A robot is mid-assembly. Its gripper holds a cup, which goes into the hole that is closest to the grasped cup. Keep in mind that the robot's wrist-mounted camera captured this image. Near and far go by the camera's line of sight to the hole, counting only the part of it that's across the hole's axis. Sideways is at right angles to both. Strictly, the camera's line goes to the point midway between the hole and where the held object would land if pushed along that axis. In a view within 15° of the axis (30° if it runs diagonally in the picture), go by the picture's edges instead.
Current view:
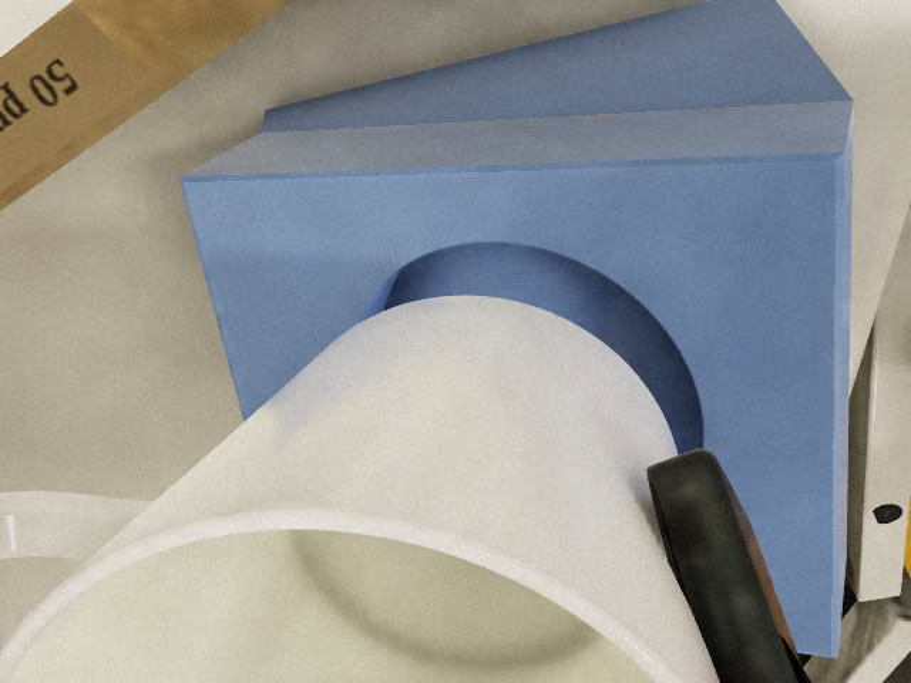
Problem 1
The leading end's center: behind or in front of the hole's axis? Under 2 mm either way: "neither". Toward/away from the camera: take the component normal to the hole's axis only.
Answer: In front
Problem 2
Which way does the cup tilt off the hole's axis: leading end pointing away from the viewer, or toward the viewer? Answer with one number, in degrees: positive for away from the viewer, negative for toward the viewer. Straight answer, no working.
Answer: 15
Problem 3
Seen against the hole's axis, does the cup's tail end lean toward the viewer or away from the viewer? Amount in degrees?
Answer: Toward, 15°
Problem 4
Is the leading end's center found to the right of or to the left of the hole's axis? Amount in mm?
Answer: Right, 1 mm
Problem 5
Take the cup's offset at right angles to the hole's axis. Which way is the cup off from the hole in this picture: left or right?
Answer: right
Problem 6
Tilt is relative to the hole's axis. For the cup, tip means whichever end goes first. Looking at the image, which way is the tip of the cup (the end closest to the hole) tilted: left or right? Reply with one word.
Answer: left
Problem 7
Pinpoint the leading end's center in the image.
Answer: (473, 490)
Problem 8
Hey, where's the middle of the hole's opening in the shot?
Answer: (513, 415)
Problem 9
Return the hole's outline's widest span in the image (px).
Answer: 376 px
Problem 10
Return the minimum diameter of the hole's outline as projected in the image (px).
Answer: 301 px
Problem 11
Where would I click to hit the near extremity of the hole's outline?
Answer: (602, 273)
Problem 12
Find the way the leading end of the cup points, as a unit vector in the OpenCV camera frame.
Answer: [0.16, -0.30, 0.94]
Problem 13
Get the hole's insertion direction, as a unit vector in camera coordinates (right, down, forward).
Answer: [0.36, -0.44, 0.82]
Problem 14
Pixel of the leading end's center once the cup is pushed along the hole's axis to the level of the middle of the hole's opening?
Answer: (527, 402)
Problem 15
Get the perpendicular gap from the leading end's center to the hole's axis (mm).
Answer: 4 mm
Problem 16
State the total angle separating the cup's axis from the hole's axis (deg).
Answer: 16°
